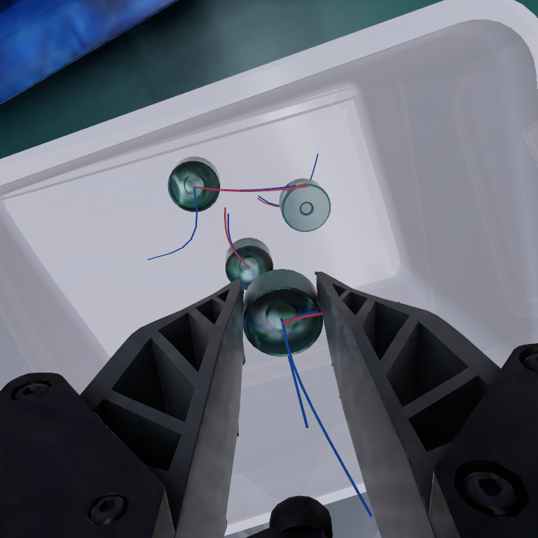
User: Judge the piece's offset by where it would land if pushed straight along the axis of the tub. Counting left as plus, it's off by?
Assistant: -16.0 mm
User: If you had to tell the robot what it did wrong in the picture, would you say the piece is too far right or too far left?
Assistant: I'd say it's too far right.
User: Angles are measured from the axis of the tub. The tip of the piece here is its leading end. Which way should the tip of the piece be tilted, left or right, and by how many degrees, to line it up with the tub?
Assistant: Left, 4 degrees
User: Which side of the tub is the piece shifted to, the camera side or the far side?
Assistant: The camera side, 9.0 mm.
